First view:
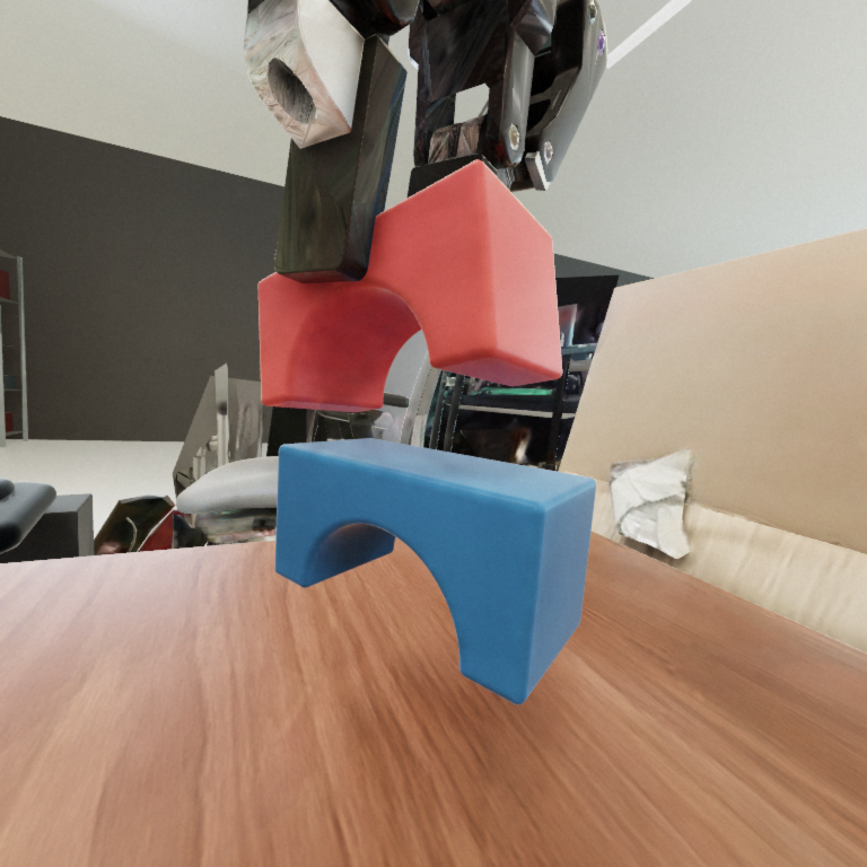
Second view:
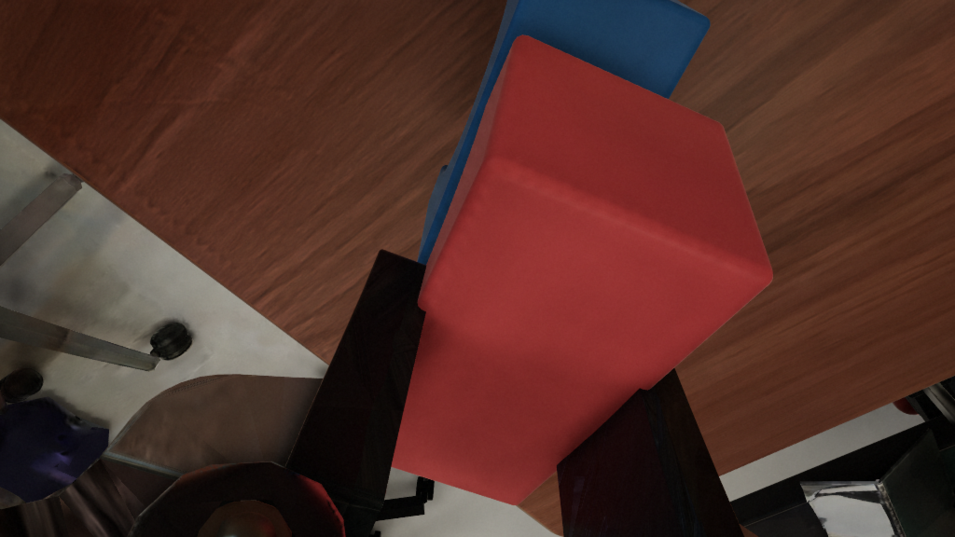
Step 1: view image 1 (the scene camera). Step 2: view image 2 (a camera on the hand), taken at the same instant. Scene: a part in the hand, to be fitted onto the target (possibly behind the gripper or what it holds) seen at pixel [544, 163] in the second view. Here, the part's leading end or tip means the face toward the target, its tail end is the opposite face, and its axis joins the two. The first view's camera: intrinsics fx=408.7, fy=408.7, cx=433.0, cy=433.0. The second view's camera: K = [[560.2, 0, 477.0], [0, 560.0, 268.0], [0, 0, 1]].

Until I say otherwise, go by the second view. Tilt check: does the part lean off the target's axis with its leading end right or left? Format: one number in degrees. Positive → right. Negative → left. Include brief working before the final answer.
Leading end at x=526, y=238
20 mm back along its center line: x=514, y=333
If it were straight, that would be at x=535, y=316
The difference has a component of 23.6 px left
At about 7.47 px/mm, that's 23.6 / 7.47 = 3.2 mm
Its tail end leans asin(3.2 / 20) = 9° that way, so its leading end points right
Answer: 9
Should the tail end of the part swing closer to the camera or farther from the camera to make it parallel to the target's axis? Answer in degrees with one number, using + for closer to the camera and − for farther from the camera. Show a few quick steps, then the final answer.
If it were straight, the part would be seen about 31° from end-on
It's seen about 40° from end-on
Its tail end leans 40 - 31 = 9° farther from the camera, so its leading end points closer to the camera
Answer: 9
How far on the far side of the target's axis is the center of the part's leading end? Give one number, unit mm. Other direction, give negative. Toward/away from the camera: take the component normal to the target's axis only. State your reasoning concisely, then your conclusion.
The second view: leading end at x=526, y=238, target at x=544, y=163
The first view: leading end at x=401, y=393, target at x=426, y=459
Let g be the gap along the axis, d the offset away from the second view's camera, and s the offset to the right in the second view
s ≈ -4.9 mm
In the second view it looks 11.1 mm out along the axis: 0.4 g + 0.91 d + 0.06 s = 11.1
In the first view it looks 13.5 mm out along the axis: 0.99 g + 0.01 d - 0.17 s = 13.5
Solving: g = 12.7 mm, d = 6.9 mm
Answer: 6.9
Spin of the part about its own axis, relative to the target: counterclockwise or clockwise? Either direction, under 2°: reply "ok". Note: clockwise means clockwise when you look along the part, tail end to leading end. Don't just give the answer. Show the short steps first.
Across its leading end, its midline runs from x=441, y=205 to x=607, y=270
Matched to the target, that would run from x=441, y=206 to x=608, y=269
So it's rolled about 1° clockwise
Answer: ok
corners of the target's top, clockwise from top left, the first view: x=275, y=443, x=370, y=437, x=599, y=477, x=543, y=506
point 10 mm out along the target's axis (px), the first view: x=430, y=410
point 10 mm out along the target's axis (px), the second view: x=549, y=188
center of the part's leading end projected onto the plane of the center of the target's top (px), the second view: x=522, y=202
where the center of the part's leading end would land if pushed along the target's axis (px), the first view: x=397, y=453
